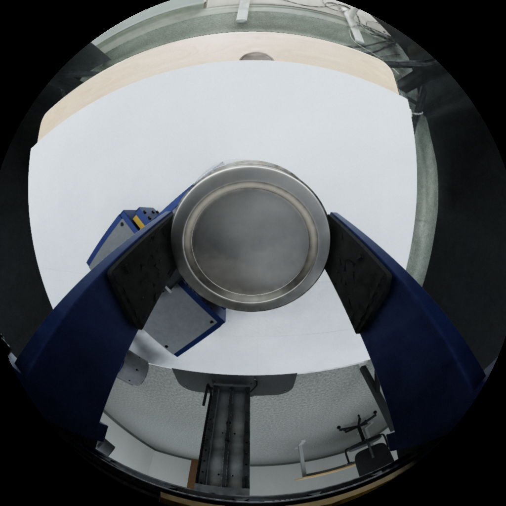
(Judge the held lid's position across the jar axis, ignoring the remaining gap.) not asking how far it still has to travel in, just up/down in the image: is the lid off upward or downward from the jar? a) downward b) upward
a

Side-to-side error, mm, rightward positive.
10.5 mm

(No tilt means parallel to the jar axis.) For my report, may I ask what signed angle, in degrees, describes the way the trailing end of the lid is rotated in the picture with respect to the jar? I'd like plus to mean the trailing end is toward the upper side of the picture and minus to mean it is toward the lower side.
-11°

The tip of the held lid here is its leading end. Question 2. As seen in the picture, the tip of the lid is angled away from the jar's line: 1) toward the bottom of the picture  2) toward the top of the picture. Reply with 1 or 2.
2
